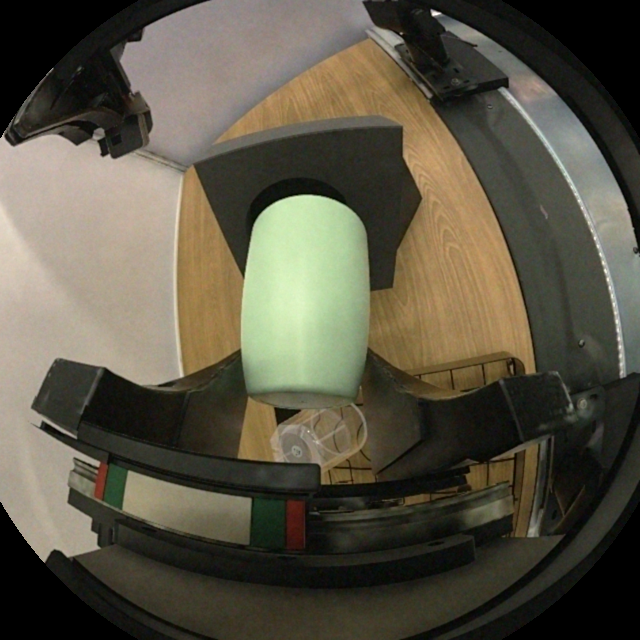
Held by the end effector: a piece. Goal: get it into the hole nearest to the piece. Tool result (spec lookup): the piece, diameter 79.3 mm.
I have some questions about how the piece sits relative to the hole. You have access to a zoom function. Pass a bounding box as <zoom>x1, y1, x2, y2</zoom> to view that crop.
<zoom>140, 60, 500, 420</zoom>
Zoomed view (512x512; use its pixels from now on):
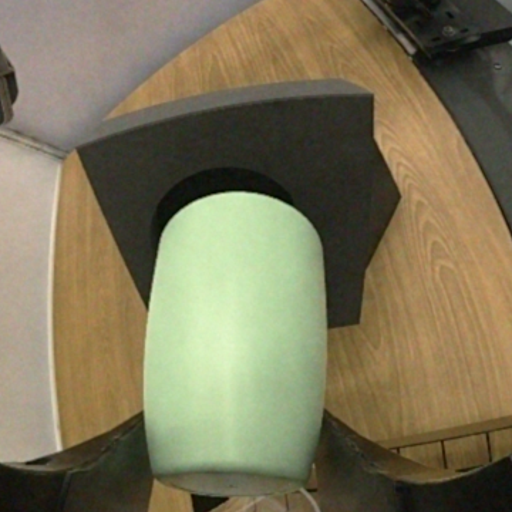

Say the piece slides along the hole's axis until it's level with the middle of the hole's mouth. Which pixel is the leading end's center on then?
[237, 237]

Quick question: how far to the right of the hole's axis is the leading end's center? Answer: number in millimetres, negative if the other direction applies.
6

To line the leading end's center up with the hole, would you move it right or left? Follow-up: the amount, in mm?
6 mm left

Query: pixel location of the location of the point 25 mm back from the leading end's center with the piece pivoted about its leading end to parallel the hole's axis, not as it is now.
[244, 293]

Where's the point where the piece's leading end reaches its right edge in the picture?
[322, 260]

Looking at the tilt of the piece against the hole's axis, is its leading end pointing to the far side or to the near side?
near side

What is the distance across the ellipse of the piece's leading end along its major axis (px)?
162

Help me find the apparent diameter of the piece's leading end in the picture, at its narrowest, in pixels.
118

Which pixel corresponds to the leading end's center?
[240, 259]

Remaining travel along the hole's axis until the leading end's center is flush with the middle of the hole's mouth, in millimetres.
21 mm

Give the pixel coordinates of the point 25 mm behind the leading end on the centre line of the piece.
[238, 299]

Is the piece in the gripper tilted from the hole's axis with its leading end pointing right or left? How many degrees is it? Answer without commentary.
6.6° right

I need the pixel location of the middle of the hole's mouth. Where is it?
[226, 239]
